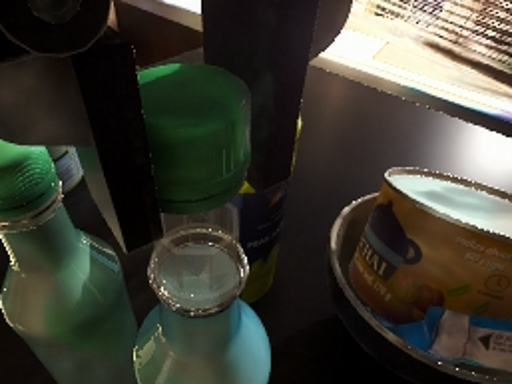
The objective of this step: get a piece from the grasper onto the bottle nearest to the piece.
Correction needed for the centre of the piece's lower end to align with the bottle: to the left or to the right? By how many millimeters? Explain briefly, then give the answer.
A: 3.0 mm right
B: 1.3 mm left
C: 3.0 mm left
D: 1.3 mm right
Lower end at x=187, y=173, bottle at x=195, y=220
Gap along the axis ≈ 12.9 mm
Pushed straight on, it lands at x=189, y=215
Its miss has a component of 5.7 px to the left
Scale that way ≈ 4.3 px/mm
Offset = 5.7 / 4.3 = 1.3 mm
So: D
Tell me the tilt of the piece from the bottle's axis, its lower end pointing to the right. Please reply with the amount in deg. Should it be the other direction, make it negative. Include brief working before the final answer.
Lower end at x=187, y=173
10 mm back along its center line: x=183, y=133
If it were straight, that would be at x=184, y=133
The difference has a component of 0.8 px to the left
At about 5.21 px/mm, that's 0.8 / 5.21 = 0.2 mm
Its top leans asin(0.2 / 10) = 1° that way, so its lower end points to the right
So: 1
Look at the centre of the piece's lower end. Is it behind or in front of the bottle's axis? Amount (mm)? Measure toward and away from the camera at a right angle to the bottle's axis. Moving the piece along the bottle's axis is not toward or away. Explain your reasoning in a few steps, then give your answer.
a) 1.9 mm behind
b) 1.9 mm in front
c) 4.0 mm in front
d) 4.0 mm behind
Lower end at x=187, y=173, bottle at x=195, y=220
Gap along the axis ≈ 12.9 mm
Pushed straight on, it lands at x=189, y=215
Its miss has a component of 5.9 px away from the viewer
Scale that way ≈ 3.15 px/mm
Offset = 5.9 / 3.15 = 1.9 mm
So: a
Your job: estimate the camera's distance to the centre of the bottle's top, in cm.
8.4 cm
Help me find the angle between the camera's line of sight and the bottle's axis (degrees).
43
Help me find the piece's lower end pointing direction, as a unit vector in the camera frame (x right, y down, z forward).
[0.04, 0.74, 0.67]
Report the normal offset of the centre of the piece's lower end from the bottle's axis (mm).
2.3
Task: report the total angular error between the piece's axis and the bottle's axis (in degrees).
1
